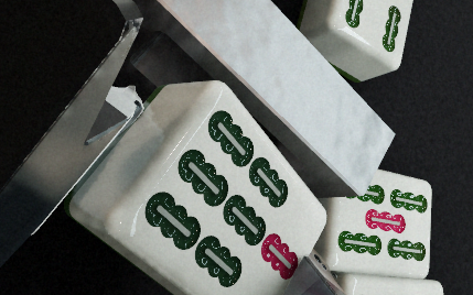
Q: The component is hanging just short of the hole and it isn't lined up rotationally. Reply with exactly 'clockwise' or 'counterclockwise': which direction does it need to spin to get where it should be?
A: counterclockwise
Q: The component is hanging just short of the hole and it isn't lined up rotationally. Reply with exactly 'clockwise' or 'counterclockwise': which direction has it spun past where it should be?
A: clockwise
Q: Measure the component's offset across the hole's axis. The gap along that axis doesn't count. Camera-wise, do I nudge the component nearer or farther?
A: farther
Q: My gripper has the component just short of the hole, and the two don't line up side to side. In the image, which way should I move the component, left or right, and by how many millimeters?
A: Left, 11.4 mm
